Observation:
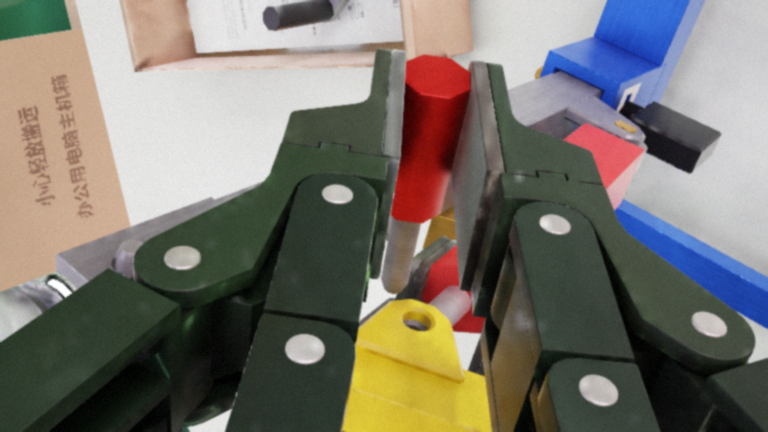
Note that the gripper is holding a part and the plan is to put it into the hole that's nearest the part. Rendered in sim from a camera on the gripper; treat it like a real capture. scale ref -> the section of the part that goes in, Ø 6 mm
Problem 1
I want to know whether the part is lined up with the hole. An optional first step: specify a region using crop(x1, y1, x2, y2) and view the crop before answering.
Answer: crop(280, 150, 480, 350)
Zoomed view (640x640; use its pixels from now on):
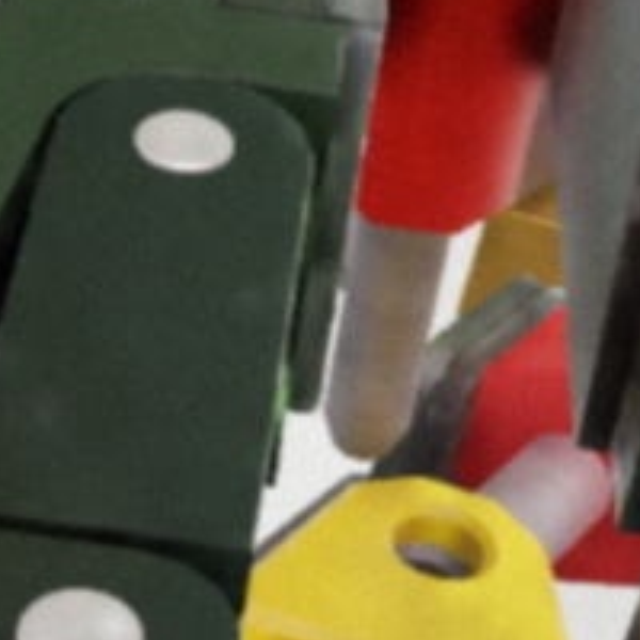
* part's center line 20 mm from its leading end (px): (403, 232)
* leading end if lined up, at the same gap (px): (449, 515)

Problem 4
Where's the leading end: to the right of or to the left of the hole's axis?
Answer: left

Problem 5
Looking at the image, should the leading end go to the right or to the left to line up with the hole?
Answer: right
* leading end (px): (362, 435)
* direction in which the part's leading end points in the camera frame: [-0.12, 0.70, 0.70]
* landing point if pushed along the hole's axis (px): (353, 463)
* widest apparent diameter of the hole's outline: 97 px
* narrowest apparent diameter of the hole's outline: 58 px

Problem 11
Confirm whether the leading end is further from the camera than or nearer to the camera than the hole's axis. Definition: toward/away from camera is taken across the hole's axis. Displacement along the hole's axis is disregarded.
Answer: further

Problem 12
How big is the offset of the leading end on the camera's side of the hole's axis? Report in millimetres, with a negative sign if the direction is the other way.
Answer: -5

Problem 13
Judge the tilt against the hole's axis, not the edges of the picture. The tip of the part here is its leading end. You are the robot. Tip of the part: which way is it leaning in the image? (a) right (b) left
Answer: a

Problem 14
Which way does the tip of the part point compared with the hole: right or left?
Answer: Right
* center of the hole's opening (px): (440, 542)

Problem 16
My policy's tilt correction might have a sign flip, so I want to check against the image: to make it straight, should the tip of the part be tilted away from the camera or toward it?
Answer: The tip should be tilted toward the camera.

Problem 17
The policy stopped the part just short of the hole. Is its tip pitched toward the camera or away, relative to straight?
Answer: Its tip is pitched away from the camera.
